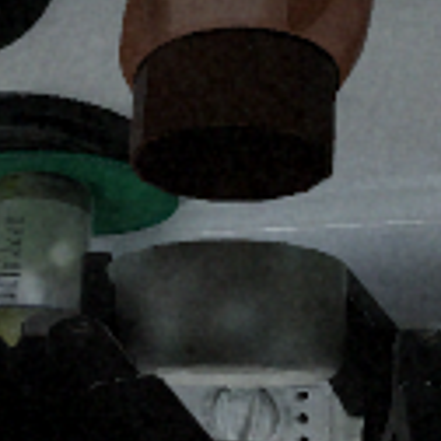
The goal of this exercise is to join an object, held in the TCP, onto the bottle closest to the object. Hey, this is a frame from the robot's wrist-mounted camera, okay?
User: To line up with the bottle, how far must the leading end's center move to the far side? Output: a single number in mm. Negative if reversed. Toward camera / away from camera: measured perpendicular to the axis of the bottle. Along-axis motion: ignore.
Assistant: -3.0
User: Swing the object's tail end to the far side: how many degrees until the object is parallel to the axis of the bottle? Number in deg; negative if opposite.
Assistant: 1
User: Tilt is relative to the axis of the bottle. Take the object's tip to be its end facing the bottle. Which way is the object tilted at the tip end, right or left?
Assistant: Left
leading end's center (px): (222, 273)
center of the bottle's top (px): (229, 168)
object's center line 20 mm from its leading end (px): (221, 359)
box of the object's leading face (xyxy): [105, 238, 346, 299]
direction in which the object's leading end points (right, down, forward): [0.05, -0.97, 0.23]
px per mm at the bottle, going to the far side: 1.7
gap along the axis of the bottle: 24.8 mm
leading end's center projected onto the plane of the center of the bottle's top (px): (228, 173)
